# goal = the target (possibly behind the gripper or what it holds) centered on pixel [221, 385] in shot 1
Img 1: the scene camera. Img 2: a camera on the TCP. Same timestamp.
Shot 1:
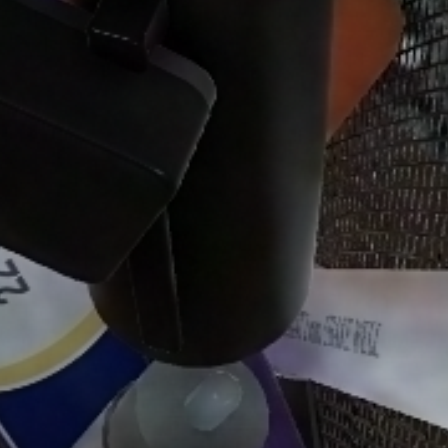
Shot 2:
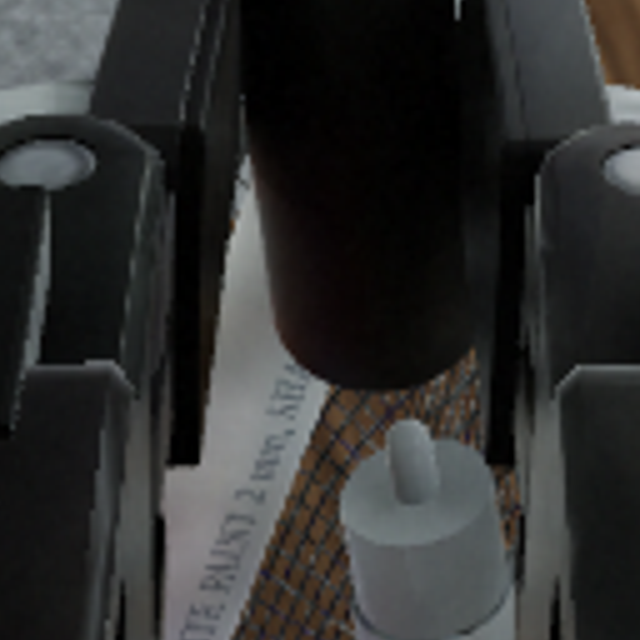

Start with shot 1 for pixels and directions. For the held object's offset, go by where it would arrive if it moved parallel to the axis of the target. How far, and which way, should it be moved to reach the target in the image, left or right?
2 mm right

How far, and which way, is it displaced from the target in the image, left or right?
2 mm left
